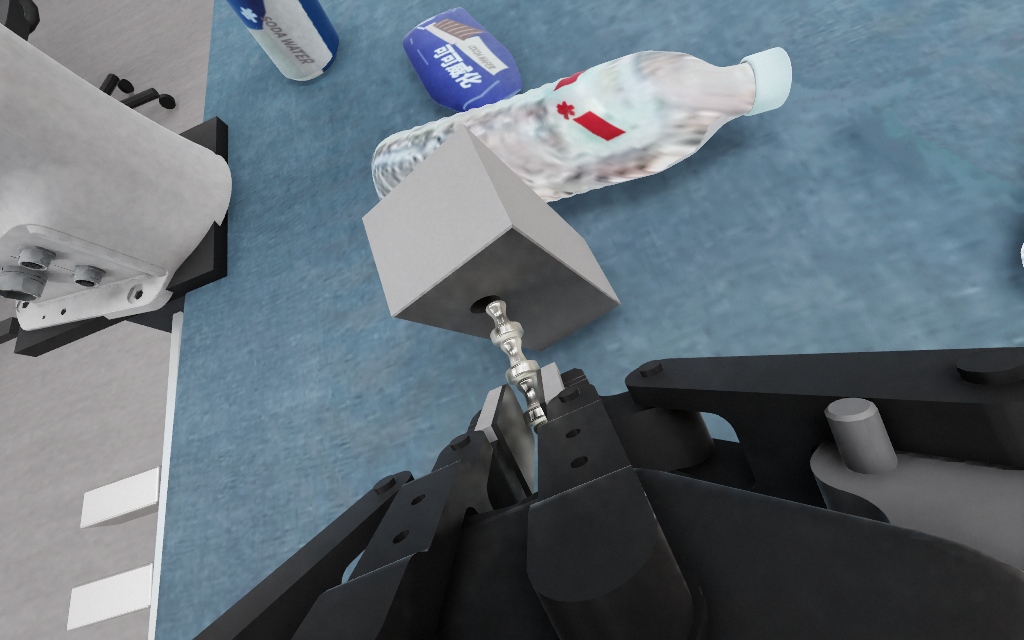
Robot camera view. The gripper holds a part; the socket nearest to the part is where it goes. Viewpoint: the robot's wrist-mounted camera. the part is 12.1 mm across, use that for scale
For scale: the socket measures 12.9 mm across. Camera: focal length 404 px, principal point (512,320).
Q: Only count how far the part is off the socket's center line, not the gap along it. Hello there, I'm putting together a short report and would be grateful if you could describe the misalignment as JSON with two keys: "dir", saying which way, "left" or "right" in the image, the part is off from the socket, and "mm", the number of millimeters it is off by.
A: {"dir": "right", "mm": 3.2}
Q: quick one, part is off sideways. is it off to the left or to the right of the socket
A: to the right
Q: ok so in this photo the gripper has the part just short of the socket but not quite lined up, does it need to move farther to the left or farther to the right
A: farther to the left
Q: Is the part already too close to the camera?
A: Yes
